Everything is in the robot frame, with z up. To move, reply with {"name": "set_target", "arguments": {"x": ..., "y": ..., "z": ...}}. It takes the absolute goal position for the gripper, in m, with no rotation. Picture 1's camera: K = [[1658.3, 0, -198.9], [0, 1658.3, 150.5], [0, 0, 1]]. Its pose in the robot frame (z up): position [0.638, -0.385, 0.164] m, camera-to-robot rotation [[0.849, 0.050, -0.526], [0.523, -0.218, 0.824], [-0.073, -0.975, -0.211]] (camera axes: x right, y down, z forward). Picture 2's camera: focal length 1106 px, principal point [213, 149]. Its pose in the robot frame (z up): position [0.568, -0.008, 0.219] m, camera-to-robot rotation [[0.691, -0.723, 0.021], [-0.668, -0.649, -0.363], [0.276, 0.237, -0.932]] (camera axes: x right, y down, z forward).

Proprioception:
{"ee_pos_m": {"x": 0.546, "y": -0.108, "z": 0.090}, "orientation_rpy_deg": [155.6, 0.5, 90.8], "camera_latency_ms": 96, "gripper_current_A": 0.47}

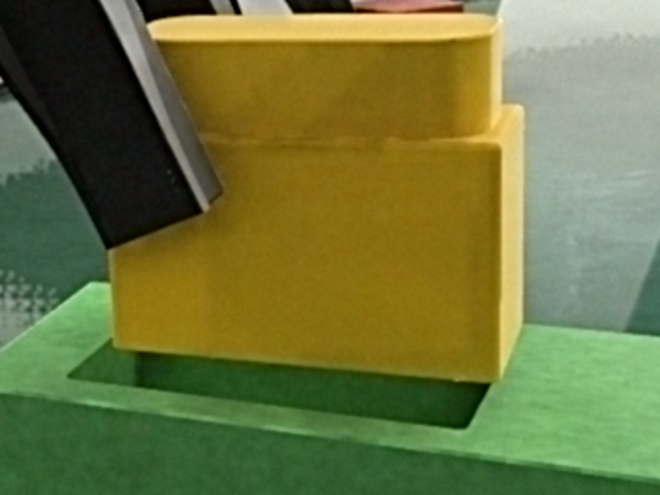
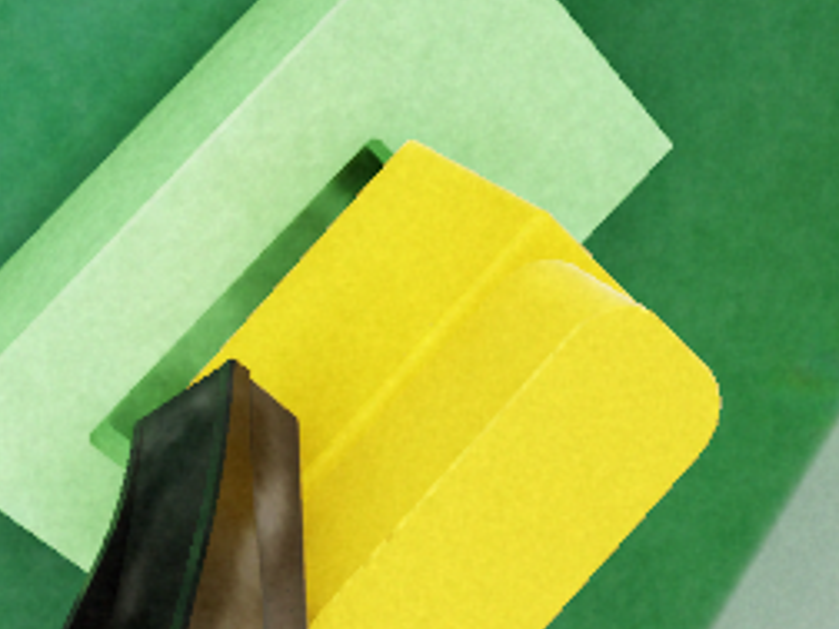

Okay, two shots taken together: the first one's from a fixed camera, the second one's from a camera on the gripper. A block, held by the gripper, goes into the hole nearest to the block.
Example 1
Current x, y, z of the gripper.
{"x": 0.546, "y": -0.108, "z": 0.090}

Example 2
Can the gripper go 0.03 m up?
{"name": "set_target", "arguments": {"x": 0.546, "y": -0.108, "z": 0.120}}

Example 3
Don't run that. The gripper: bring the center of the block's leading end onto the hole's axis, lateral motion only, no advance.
{"name": "set_target", "arguments": {"x": 0.540, "y": -0.108, "z": 0.090}}
